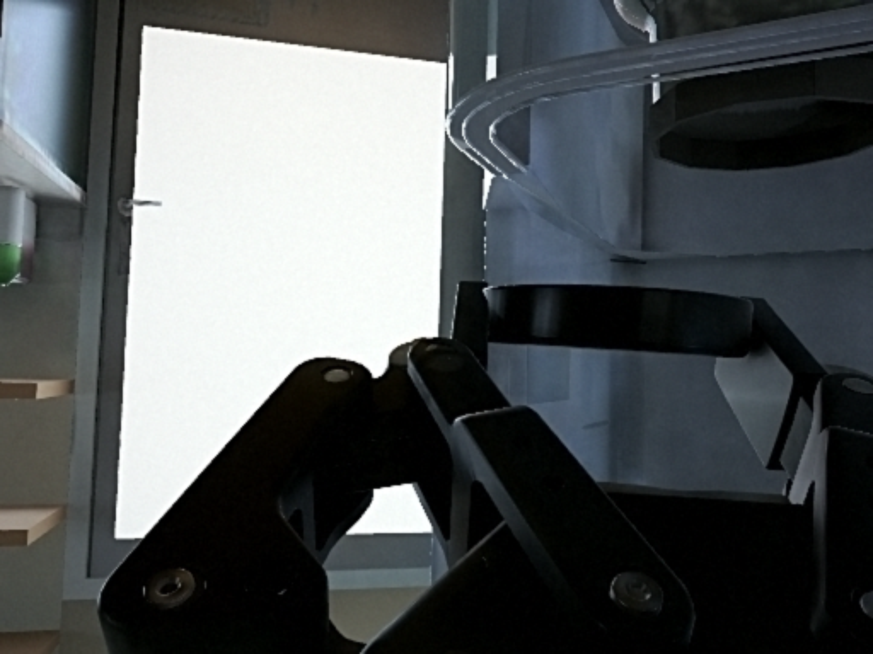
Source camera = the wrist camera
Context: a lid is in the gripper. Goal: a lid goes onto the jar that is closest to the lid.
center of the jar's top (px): (767, 140)
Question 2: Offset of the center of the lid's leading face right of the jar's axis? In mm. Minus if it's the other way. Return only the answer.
-32.8
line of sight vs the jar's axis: 72.9 degrees
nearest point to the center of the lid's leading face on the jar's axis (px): (765, 302)
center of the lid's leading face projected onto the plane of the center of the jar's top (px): (615, 135)
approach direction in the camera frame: [0.04, -1.00, 0.05]
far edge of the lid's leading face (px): (622, 306)
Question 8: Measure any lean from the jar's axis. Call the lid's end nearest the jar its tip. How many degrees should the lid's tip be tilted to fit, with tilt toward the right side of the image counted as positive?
-1.8°
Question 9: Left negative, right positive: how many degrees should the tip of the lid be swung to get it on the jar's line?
-1.8°
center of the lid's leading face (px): (610, 297)
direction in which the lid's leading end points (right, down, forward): [0.06, -1.00, 0.02]
